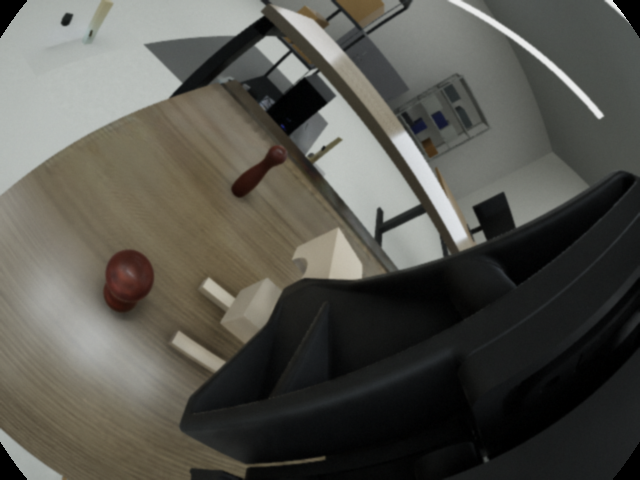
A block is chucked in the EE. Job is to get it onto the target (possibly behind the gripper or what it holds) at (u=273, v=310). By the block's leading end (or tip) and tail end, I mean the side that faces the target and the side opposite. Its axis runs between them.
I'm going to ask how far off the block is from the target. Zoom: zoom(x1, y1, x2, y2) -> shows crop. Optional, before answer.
zoom(200, 240, 370, 410)
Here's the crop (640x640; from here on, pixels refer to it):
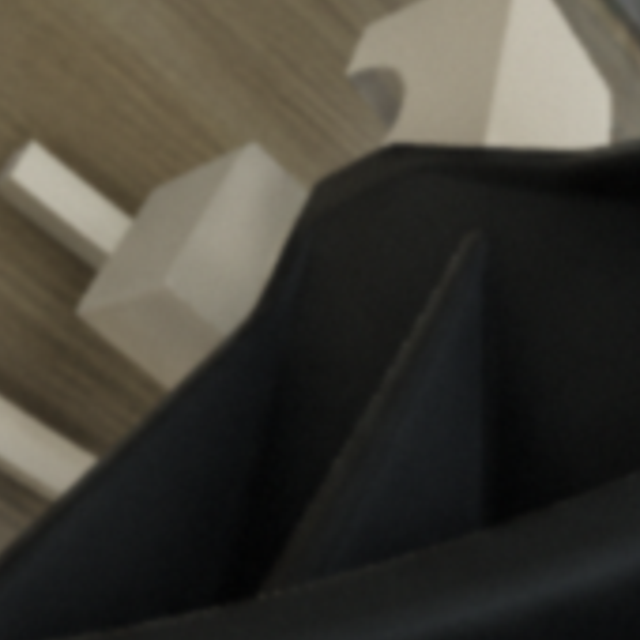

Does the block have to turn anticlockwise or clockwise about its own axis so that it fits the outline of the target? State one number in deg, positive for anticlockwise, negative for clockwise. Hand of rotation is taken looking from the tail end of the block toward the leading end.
1

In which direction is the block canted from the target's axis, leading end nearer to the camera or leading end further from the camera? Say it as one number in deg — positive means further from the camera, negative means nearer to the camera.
-12

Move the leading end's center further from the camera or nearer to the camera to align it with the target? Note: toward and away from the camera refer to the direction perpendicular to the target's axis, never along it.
Nearer

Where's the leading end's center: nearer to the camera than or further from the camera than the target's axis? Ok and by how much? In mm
Further, 2.2 mm

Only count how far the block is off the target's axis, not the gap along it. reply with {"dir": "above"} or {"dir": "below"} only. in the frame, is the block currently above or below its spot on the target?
{"dir": "above"}

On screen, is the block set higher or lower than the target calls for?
higher

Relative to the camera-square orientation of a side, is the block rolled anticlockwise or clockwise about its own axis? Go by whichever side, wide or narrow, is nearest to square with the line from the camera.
Anticlockwise
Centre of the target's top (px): (275, 264)
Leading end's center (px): (375, 219)
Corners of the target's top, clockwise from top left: (253, 135), (369, 248), (301, 397), (163, 281)
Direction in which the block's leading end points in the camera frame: [-0.84, 0.40, 0.37]
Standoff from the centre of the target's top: 21.0 mm
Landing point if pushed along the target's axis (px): (283, 251)
